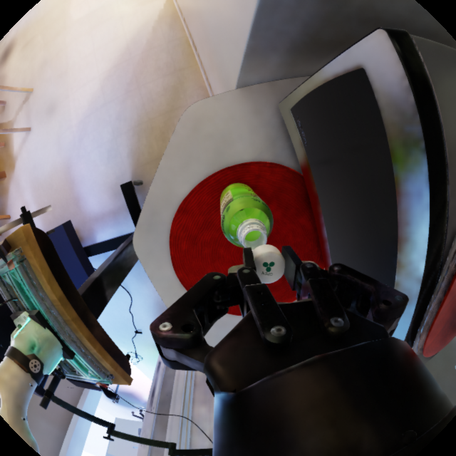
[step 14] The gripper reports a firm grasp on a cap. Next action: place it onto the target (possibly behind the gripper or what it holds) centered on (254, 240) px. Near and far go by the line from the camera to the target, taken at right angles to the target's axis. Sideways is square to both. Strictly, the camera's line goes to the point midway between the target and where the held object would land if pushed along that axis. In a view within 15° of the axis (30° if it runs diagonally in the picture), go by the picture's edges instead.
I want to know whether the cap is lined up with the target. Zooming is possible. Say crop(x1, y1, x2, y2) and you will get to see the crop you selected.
crop(200, 210, 300, 310)
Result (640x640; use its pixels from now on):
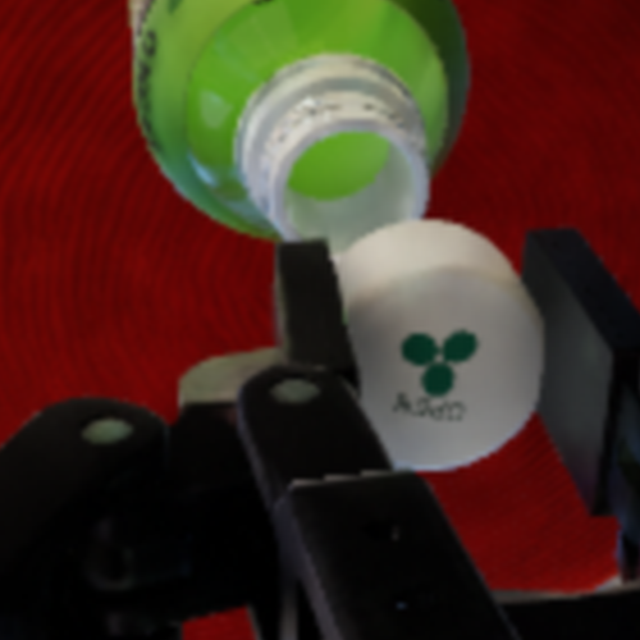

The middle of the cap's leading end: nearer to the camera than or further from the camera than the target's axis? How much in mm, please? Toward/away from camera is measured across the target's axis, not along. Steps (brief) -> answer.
Leading end at [416, 319], target at [351, 194]
Gap along the axis ≈ 27.2 mm
Pushed straight on, it lands at [381, 237]
Its miss has a component of 51.8 px further from the camera
Scale that way ≈ 5.76 px/mm
Offset = 51.8 / 5.76 = 9.0 mm
Final answer: Further, 9.0 mm

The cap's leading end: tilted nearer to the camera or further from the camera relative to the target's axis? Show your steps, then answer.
Leading end at [416, 319]
10 mm back along its center line: [429, 349]
If it were straight, that would be at [431, 355]
The difference has a component of 6.1 px nearer to the camera
At about 6.35 px/mm, that's 6.1 / 6.35 = 1.0 mm
Its back end leans asin(1.0 / 10) = 6° that way, so its leading end points further from the camera
Final answer: Further

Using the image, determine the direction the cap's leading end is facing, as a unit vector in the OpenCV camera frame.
[0.00, -0.25, 0.97]

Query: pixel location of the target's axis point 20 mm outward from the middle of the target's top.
[374, 249]

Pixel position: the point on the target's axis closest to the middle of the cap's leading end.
[383, 272]

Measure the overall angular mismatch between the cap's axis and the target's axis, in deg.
6°
